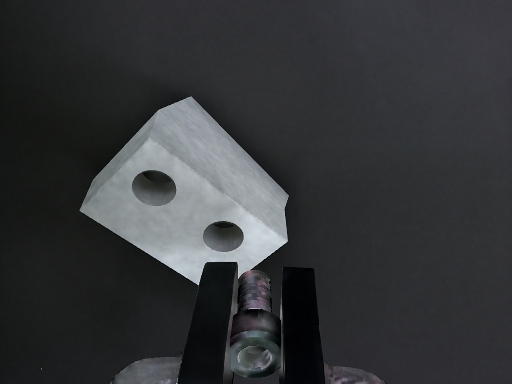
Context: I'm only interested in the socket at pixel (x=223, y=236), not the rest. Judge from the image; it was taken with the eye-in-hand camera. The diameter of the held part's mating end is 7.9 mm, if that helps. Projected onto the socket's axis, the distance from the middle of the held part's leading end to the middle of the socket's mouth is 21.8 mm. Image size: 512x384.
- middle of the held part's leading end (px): [254, 283]
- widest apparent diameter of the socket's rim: 41 px
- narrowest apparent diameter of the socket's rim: 31 px
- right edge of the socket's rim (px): [243, 237]
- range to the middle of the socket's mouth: 13.8 cm
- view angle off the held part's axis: 38°
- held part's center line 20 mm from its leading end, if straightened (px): [255, 354]
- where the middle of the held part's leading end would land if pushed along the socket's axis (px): [252, 225]

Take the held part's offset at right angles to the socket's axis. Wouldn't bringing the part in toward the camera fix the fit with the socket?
No

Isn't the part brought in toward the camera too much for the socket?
Yes

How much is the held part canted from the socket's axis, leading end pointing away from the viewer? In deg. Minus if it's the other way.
8

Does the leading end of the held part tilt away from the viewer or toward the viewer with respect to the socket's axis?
away
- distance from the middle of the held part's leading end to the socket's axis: 9 mm
